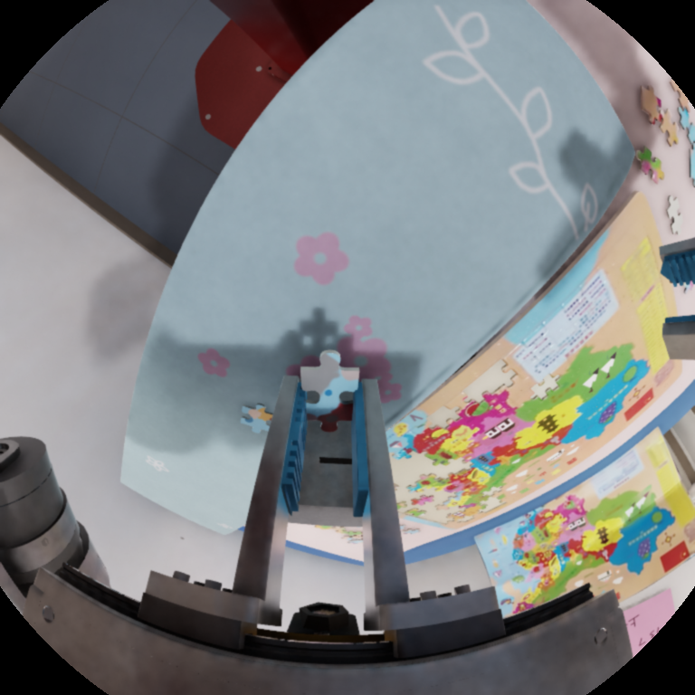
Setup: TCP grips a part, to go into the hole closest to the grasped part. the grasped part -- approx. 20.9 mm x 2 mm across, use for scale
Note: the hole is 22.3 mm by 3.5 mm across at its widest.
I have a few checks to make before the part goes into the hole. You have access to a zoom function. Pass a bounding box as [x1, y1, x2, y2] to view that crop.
[240, 290, 420, 470]
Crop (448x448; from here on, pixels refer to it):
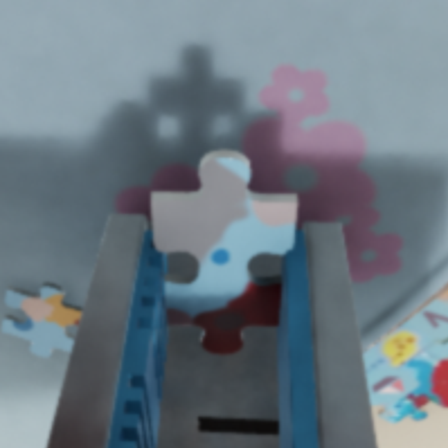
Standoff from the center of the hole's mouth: 22.3 mm
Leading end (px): (222, 351)
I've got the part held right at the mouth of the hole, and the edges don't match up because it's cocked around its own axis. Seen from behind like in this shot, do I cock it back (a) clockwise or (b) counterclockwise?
a
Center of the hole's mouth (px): (254, 426)
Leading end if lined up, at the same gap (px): (258, 358)
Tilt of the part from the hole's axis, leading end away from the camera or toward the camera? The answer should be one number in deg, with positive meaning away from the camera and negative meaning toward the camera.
-1
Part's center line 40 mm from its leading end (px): (225, 164)
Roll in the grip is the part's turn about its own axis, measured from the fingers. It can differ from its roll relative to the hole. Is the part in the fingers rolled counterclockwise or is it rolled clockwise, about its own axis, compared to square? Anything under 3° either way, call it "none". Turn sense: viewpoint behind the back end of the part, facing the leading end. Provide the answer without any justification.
none
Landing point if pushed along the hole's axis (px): (222, 420)
